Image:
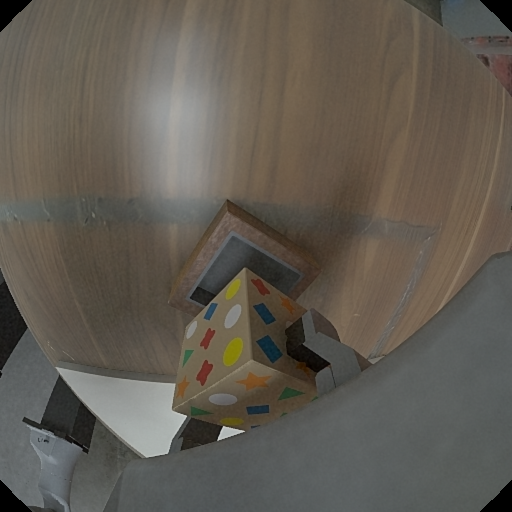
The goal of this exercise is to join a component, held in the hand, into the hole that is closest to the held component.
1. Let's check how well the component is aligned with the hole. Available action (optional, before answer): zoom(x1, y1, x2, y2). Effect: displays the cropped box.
zoom(100, 190, 400, 490)
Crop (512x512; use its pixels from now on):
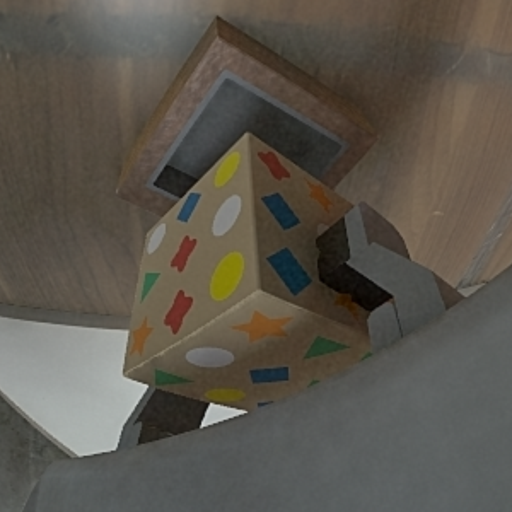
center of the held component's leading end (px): (257, 225)
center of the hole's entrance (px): (247, 166)
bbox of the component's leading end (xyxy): [146, 129, 367, 290]
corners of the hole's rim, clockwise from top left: (226, 77), (343, 146), (263, 233), (152, 184)
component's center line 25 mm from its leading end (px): (261, 285)
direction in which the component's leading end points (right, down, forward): [-0.07, -0.49, 0.87]
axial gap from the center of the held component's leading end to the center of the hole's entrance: 3.24 cm
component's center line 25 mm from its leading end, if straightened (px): (266, 284)
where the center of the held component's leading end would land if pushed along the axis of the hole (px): (248, 168)

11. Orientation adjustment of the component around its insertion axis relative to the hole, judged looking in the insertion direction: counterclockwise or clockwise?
counterclockwise

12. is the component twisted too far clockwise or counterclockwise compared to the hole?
clockwise

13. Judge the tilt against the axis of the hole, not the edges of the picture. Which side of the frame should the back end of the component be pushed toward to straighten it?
Right

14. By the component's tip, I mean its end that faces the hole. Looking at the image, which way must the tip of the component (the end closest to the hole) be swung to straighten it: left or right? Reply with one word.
left
